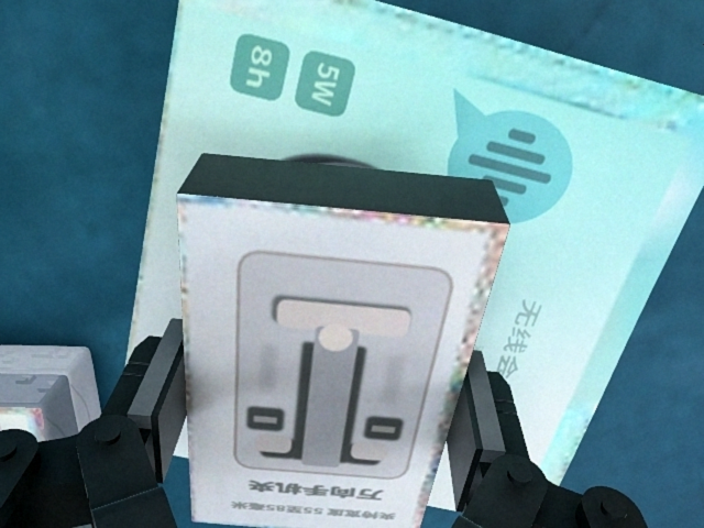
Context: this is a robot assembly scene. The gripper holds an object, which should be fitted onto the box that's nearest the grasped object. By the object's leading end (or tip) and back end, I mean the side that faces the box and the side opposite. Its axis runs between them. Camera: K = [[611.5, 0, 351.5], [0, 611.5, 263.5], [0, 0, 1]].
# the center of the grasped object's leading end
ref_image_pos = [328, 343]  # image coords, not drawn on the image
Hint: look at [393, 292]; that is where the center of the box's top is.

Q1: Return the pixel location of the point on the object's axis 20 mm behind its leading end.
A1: [323, 391]
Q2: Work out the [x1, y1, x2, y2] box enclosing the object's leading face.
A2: [201, 147, 493, 481]
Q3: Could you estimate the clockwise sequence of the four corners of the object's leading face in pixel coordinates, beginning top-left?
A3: [201, 147], [493, 180], [417, 481], [208, 461]
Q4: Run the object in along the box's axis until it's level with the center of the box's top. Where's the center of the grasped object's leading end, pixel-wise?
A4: [330, 307]
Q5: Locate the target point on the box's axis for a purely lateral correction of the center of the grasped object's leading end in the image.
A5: [399, 327]
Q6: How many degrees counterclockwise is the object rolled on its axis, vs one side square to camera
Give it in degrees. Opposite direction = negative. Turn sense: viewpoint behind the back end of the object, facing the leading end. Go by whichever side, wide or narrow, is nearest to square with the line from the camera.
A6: -1
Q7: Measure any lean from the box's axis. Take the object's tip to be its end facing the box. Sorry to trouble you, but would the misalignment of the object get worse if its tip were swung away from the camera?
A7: No
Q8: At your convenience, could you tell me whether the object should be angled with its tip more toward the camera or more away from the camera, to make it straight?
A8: Away
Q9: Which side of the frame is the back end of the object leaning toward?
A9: Left
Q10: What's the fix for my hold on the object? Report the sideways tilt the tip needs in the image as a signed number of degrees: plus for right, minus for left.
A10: -2°
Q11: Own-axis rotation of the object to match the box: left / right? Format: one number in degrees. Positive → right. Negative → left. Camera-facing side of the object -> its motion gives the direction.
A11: 8
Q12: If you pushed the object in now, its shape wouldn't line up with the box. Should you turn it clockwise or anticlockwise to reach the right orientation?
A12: Turn it clockwise.
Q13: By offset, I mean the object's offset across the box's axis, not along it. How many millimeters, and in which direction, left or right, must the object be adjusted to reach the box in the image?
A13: 21 mm, right
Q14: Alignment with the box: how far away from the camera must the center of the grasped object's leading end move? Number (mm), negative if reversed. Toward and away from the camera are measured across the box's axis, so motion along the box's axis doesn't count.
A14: -4
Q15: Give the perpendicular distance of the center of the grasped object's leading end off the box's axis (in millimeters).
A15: 21 mm
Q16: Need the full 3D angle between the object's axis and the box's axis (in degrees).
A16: 10°
